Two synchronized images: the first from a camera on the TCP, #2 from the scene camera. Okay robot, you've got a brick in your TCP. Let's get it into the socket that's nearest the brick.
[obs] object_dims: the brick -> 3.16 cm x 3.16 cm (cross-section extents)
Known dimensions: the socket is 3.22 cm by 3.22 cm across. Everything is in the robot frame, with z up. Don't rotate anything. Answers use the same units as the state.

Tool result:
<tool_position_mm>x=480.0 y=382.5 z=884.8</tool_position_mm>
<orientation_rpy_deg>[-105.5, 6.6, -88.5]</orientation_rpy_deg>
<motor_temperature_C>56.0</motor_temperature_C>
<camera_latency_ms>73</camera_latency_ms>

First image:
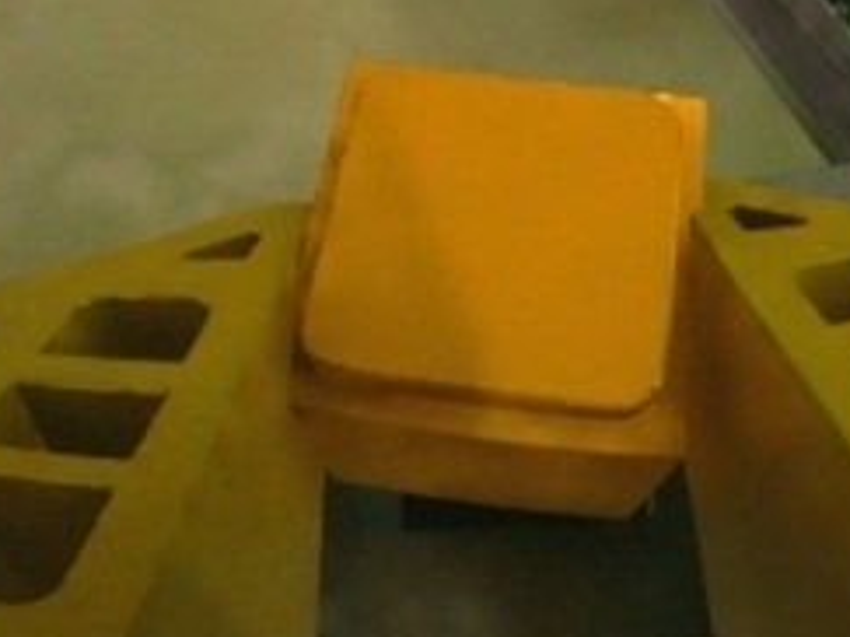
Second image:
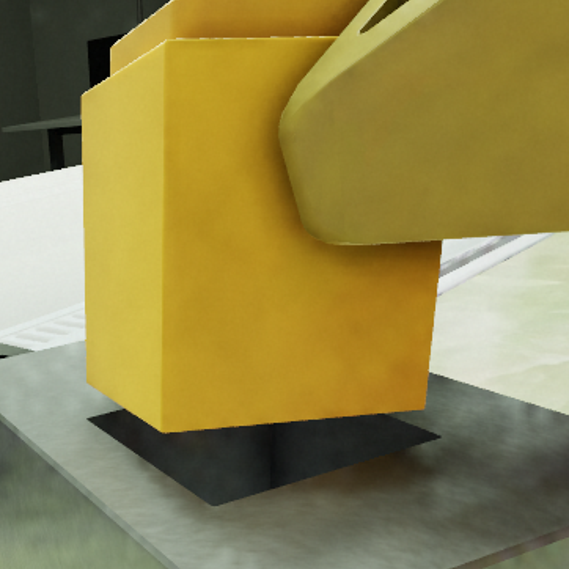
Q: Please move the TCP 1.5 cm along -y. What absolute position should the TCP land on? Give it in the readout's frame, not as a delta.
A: x=480.0 y=367.5 z=884.8
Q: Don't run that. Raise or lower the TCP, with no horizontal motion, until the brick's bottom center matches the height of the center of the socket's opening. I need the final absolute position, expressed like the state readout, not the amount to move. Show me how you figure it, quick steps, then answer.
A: Now at x=480.0 y=382.5 z=884.8
Move by x=0.0 y=0.0 z=-4.7
x: 480.0 + 0.0 = 480.0
y: 382.5 + 0.0 = 382.5
z: 884.8 - 4.7 = 880.1
Answer: x=480.0 y=382.5 z=880.1
